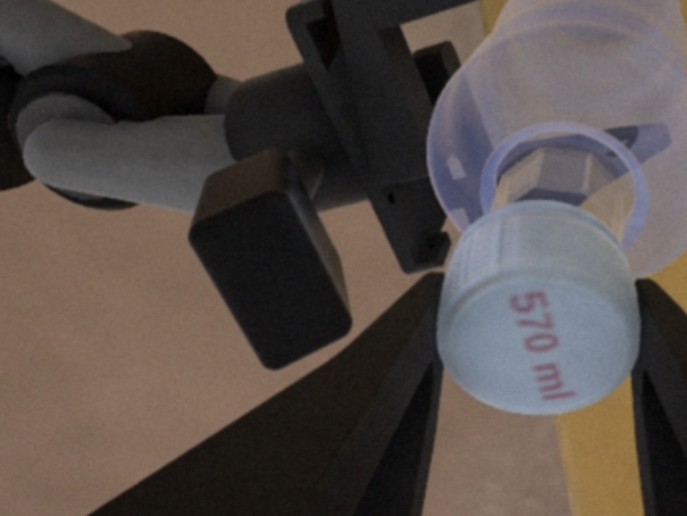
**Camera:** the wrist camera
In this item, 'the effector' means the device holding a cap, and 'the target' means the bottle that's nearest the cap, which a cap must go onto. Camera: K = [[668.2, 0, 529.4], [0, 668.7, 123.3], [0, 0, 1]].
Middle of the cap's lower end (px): [539, 271]
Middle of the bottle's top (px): [554, 242]
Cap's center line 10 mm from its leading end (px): [538, 310]
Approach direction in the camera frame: [0.13, -0.40, 0.91]
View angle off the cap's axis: 40°
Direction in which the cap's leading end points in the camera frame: [0.02, -0.46, 0.89]
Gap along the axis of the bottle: 9.5 mm
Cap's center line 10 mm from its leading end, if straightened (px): [531, 307]
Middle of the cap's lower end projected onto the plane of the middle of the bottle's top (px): [545, 242]
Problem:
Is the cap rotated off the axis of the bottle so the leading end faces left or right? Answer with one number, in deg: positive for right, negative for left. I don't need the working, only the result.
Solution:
-7
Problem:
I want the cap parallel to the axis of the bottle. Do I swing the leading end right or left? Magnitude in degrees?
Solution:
7° right
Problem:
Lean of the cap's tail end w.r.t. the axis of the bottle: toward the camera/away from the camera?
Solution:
Away
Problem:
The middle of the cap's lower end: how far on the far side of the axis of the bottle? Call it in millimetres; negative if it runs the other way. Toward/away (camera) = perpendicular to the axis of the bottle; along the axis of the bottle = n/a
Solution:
0.3
